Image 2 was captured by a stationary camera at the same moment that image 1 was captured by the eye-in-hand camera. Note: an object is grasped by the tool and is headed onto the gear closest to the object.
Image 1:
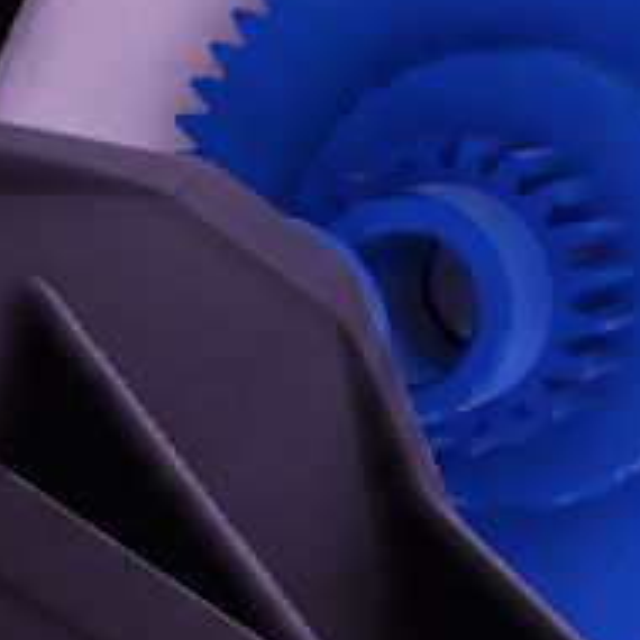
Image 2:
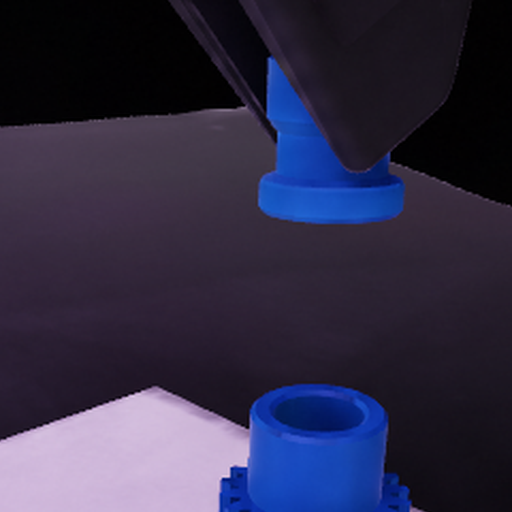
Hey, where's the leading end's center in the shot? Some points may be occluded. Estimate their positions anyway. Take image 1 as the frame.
(279, 340)
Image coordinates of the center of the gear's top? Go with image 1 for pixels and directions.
(397, 308)
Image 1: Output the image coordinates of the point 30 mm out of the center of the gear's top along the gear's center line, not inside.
(228, 350)
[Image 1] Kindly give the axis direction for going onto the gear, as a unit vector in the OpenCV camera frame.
[0.35, 0.03, 0.94]
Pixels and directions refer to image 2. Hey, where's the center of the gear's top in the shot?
(319, 410)
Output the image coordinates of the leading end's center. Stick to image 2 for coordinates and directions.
(330, 211)
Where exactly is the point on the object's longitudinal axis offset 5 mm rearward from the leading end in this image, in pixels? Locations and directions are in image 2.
(332, 160)
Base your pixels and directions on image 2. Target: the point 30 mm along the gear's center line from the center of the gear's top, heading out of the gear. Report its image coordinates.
(336, 132)
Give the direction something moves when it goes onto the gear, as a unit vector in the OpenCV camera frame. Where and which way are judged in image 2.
[-0.01, 0.88, 0.47]
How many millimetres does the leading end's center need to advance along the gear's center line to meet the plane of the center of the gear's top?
22.2 mm
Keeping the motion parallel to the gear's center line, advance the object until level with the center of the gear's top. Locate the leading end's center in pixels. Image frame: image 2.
(317, 410)
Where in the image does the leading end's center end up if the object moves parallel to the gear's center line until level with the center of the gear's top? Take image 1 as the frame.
(398, 310)
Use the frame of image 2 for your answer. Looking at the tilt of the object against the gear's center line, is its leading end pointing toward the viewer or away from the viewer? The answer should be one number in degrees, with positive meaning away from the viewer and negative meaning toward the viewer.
-5
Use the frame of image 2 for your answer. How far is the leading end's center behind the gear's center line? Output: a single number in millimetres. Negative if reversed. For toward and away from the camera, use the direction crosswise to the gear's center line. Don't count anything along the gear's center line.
-0.1
